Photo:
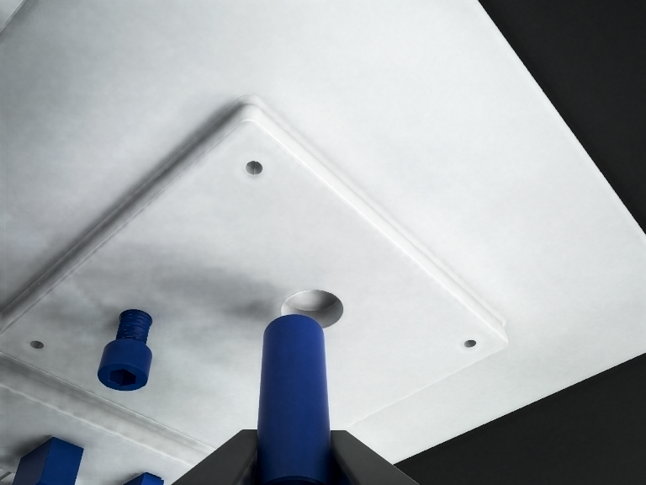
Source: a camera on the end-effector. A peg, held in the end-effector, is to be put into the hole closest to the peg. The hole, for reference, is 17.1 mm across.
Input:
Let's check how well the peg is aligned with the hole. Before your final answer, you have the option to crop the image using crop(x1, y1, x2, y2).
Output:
crop(90, 135, 440, 485)
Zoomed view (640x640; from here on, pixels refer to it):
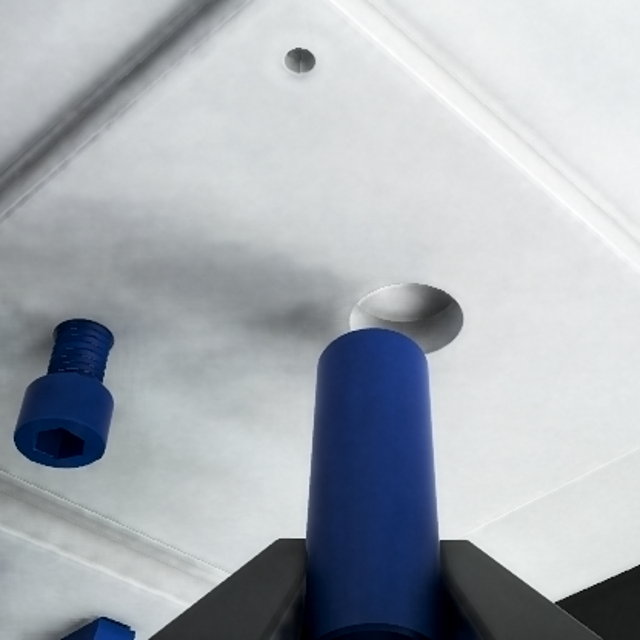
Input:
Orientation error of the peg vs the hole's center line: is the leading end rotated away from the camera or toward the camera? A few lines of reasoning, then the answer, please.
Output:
Leading end at (373, 369)
30 mm back along its center line: (372, 533)
If it were straight, that would be at (375, 560)
The difference has a component of 23.3 px toward the camera
At about 4.17 px/mm, that's 23.3 / 4.17 = 5.6 mm
Its back end leans asin(5.6 / 30) = 11° that way, so its leading end points away from the camera
Answer: away
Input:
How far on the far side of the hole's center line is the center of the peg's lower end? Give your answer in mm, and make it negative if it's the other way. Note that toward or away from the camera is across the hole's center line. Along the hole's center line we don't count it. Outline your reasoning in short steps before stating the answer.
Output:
Leading end at (373, 369), hole at (406, 322)
Gap along the axis ≈ 11.2 mm
Pushed straight in, it lands at (372, 310)
Its miss has a component of 12.6 px toward the camera
Scale that way ≈ 4.29 px/mm
Offset = 12.6 / 4.29 = 2.9 mm
Answer: -2.9
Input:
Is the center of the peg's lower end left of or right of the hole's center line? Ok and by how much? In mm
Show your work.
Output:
Leading end at (373, 369), hole at (406, 322)
Gap along the axis ≈ 11.2 mm
Pushed straight in, it lands at (372, 310)
Its miss has a component of 34.3 px left
Scale that way ≈ 6.54 px/mm
Offset = 34.3 / 6.54 = 5.2 mm
Answer: left, 5.2 mm
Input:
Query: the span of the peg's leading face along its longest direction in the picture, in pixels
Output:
111 px
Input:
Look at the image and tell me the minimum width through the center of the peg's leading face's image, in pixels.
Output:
84 px
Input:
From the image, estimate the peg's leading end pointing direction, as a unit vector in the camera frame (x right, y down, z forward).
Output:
[-0.04, -0.53, 0.84]
